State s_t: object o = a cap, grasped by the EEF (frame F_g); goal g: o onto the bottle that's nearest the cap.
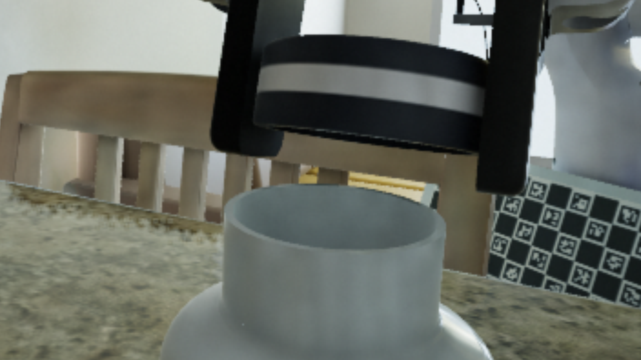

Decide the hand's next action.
Swing the cap's rear end 4° left and 13° toward the camera, pivoting on its bottom. Shift the cap 4.6 mm left and 19.2 mm toward the camera. Then slide it straight on.
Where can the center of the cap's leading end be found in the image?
(366, 140)
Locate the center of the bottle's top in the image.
(332, 212)
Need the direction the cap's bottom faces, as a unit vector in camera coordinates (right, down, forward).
[-0.14, 0.99, -0.04]
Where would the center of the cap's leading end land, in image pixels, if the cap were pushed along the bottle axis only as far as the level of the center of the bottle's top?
(363, 181)
